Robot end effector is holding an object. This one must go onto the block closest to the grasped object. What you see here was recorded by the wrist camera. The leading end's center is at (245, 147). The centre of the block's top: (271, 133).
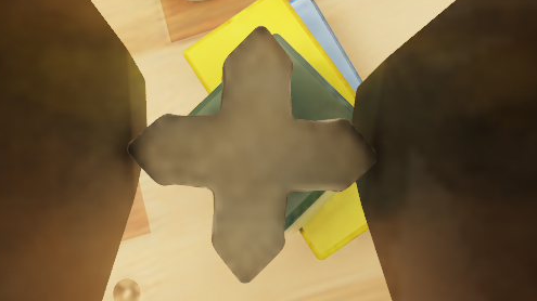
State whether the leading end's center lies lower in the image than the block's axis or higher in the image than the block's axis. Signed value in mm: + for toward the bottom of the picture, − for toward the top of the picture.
+4.0
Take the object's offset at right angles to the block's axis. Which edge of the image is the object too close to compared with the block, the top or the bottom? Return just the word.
bottom
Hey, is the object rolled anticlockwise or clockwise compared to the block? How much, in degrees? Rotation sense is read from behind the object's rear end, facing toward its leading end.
clockwise, 0.8 degrees
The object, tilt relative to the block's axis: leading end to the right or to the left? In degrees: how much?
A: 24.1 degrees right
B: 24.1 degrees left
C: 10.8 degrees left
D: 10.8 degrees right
C
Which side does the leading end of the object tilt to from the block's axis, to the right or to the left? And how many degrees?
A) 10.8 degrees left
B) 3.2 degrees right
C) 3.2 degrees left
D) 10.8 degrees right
A
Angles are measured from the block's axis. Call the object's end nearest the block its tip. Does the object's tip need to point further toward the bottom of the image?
Yes
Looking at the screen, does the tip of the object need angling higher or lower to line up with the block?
Lower
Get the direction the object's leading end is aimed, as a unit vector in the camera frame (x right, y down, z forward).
[-0.02, 0.10, 0.99]
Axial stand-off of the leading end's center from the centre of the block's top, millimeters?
Unclear from nearly end-on: about 9 to 22 mm. A side view would settle it.
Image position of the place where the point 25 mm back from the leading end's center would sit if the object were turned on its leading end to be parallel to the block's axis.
(216, 126)
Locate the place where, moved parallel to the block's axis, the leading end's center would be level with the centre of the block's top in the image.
(255, 155)
